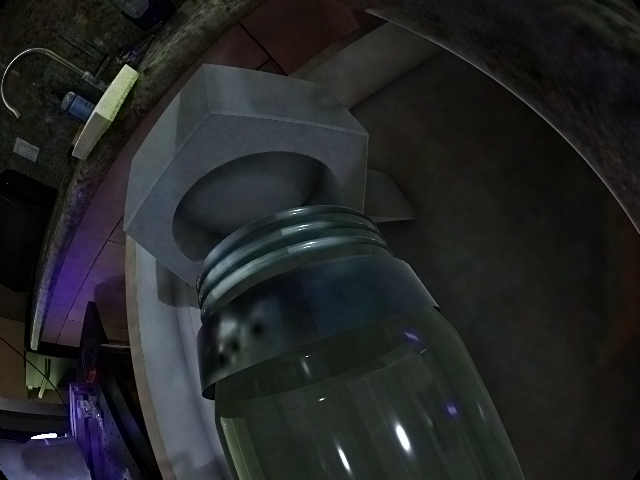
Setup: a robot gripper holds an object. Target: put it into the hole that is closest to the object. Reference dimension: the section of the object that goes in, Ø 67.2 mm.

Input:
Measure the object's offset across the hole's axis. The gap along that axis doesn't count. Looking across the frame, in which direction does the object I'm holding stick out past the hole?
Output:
To the right.

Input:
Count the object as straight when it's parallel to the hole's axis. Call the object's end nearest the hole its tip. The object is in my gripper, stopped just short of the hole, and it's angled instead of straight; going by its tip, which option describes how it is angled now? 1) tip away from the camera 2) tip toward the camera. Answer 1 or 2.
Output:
1

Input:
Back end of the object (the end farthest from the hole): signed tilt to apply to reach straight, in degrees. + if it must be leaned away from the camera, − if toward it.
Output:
3.7°

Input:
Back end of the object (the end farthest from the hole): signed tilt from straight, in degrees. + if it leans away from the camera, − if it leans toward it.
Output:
-3.7°

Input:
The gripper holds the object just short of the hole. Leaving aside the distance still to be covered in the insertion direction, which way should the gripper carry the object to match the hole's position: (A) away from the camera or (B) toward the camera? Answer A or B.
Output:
A

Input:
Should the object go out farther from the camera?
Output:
Yes
